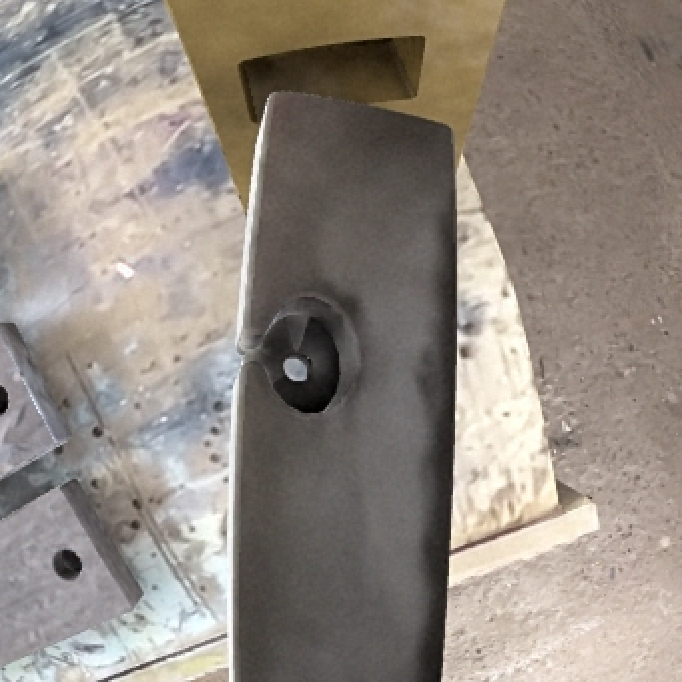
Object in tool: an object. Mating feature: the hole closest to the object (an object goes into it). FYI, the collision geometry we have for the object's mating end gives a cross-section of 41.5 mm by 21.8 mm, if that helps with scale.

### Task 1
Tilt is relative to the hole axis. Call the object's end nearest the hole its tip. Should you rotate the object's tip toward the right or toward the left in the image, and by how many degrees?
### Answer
Toward the left, 14.0°
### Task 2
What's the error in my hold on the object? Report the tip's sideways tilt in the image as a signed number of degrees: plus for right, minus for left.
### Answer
14.0°
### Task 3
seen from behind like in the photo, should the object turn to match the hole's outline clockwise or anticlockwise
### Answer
anticlockwise
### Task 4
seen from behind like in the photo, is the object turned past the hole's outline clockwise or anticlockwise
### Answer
clockwise
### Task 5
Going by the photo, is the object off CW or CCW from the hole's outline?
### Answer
It's off 15.6° CW.
